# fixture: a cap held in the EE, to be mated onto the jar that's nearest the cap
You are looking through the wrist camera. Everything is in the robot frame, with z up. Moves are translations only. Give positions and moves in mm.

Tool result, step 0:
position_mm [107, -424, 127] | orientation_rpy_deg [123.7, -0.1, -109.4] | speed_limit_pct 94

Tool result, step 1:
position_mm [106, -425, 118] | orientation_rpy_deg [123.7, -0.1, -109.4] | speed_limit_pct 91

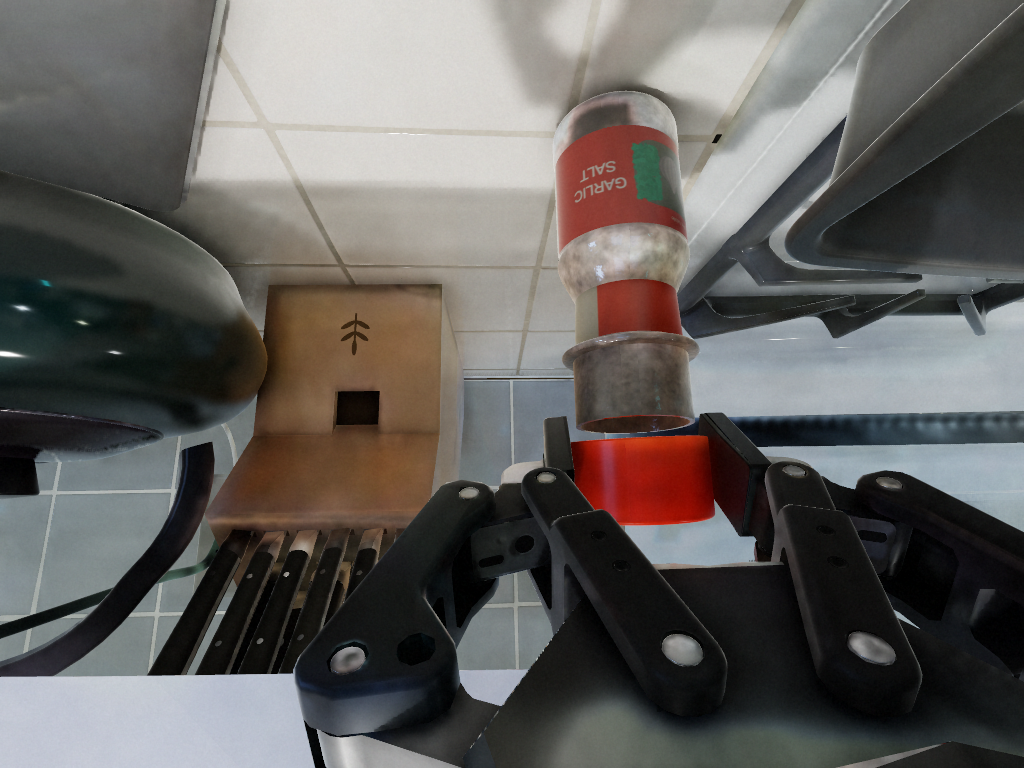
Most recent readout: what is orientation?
[123.7, -0.1, -109.4]
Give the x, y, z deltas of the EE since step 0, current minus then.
[-1, -1, -9]
